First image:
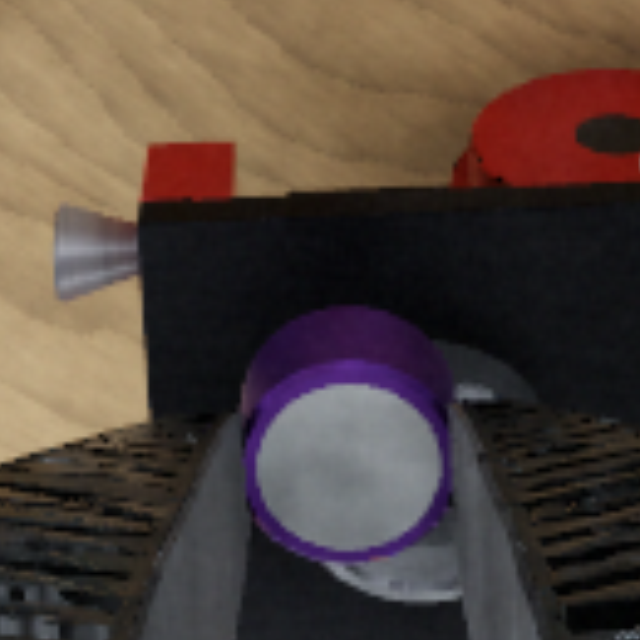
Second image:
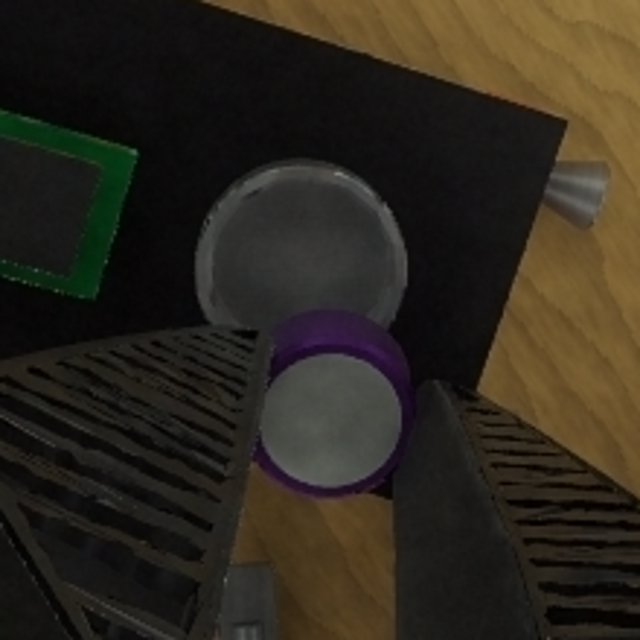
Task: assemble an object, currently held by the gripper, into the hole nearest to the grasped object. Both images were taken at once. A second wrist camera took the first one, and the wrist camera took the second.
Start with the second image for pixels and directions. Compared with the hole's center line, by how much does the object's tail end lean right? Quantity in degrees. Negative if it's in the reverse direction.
-1
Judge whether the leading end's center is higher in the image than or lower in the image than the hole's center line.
lower
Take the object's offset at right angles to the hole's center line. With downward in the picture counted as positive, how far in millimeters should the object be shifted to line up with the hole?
-12.3 mm
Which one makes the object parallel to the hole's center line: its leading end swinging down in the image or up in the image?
down
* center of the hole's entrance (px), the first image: (426, 493)
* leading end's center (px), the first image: (348, 400)
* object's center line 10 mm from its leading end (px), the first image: (349, 467)
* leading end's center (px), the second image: (328, 386)
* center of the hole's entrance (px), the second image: (301, 271)
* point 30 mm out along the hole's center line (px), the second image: (312, 341)
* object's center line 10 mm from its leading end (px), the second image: (330, 421)
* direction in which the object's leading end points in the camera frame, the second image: [-0.08, -0.29, 0.95]
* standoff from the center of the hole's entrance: 0.0017 m
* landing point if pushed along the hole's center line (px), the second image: (327, 381)
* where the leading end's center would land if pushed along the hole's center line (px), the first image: (348, 388)
